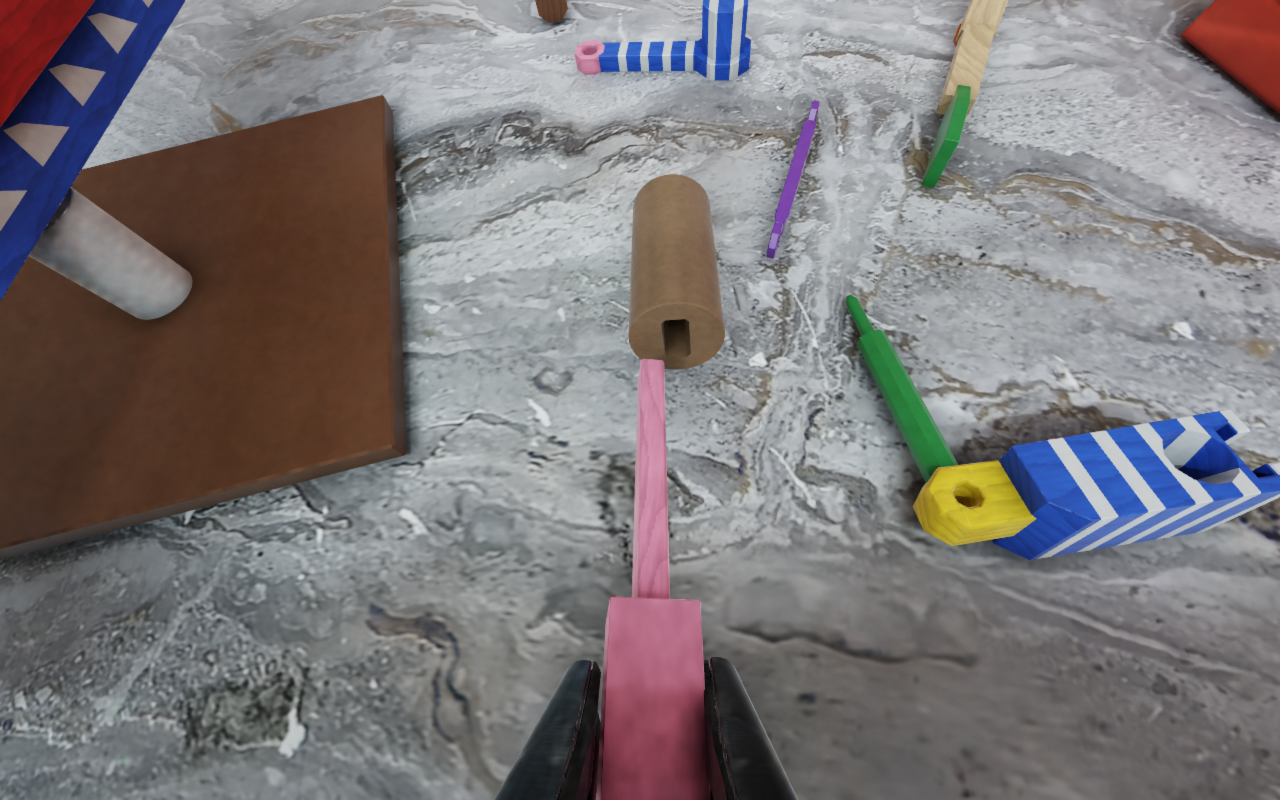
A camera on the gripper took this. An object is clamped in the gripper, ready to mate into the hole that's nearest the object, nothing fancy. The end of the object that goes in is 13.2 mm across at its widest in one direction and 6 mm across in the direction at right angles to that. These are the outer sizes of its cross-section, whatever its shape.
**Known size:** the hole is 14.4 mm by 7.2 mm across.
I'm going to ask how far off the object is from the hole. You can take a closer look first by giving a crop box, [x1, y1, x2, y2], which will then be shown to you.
[510, 260, 820, 570]
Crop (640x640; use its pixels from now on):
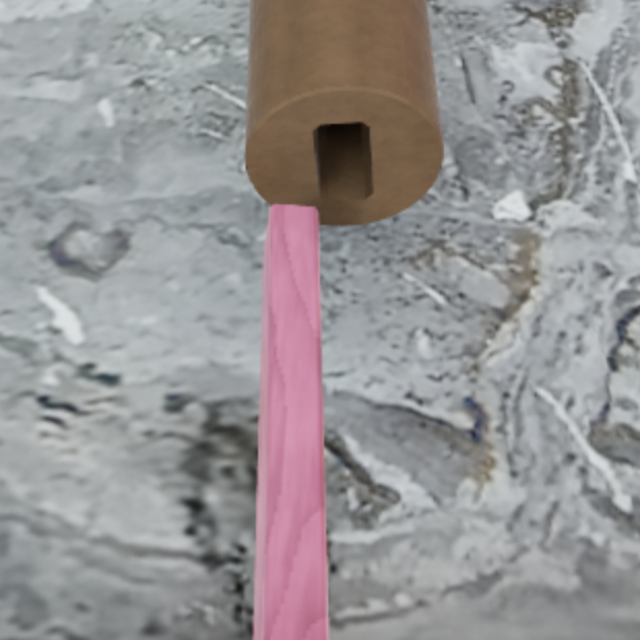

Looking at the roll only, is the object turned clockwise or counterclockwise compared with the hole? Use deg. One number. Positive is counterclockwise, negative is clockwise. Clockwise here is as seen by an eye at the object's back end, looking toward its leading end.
-12

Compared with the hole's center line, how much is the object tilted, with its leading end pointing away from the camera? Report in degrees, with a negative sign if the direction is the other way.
0

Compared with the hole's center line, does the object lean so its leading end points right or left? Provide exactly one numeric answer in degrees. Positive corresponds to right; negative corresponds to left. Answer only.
0

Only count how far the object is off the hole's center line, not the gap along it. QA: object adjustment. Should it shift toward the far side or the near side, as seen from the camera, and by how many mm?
Near side, 2.0 mm

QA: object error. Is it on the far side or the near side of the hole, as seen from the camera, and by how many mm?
Far side, 2.0 mm

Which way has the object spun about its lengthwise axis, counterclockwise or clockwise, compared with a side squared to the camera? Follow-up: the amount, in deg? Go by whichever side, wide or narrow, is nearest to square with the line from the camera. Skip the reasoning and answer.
Clockwise, 6°

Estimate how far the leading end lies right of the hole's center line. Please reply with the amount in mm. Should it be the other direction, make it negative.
-7.0

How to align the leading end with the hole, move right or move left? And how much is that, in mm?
Right, 7.0 mm

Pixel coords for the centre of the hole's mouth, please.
(343, 163)

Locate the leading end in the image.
(290, 226)

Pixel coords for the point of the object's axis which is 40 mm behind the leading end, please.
(289, 523)

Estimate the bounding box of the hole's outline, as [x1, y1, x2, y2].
[311, 121, 373, 202]

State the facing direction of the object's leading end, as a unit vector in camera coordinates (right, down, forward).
[0.02, -0.80, 0.59]

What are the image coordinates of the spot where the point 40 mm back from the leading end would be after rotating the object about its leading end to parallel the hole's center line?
(290, 523)

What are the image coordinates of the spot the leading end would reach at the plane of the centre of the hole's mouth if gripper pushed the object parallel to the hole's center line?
(290, 175)
